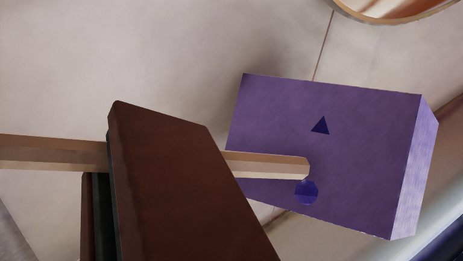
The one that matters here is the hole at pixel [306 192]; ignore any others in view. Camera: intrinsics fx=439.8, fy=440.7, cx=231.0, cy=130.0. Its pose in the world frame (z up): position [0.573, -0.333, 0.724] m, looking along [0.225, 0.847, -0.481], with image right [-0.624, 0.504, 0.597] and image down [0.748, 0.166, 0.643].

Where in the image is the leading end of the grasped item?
(300, 167)

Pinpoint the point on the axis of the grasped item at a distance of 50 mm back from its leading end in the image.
(149, 159)

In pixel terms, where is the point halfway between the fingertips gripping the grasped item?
(147, 160)

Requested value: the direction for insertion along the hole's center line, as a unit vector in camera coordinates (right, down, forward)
[0.50, 0.17, 0.85]

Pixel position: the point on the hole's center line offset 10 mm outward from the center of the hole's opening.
(295, 190)

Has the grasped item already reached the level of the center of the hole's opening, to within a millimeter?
no

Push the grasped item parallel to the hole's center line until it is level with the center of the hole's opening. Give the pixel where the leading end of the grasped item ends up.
(330, 175)

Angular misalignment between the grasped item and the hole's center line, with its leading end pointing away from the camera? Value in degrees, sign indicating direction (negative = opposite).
-16

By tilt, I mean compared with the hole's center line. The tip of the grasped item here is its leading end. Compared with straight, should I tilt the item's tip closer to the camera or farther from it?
Farther from the camera.

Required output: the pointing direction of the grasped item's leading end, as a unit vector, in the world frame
[-0.24, 0.95, 0.18]

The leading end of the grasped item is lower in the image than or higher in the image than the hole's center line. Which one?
higher

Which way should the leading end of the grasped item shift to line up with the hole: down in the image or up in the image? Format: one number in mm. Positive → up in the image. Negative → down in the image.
-7.2

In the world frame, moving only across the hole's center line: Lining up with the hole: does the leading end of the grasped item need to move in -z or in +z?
-z

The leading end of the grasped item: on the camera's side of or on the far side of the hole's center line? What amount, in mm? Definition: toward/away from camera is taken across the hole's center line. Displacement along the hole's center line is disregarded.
camera's side, 7.7 mm

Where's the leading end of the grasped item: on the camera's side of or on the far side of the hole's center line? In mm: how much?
camera's side, 7.7 mm

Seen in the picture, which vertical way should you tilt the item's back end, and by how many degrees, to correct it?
Up, 6°

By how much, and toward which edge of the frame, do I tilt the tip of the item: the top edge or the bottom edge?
6° toward the bottom edge

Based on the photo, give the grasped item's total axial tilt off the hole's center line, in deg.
17°
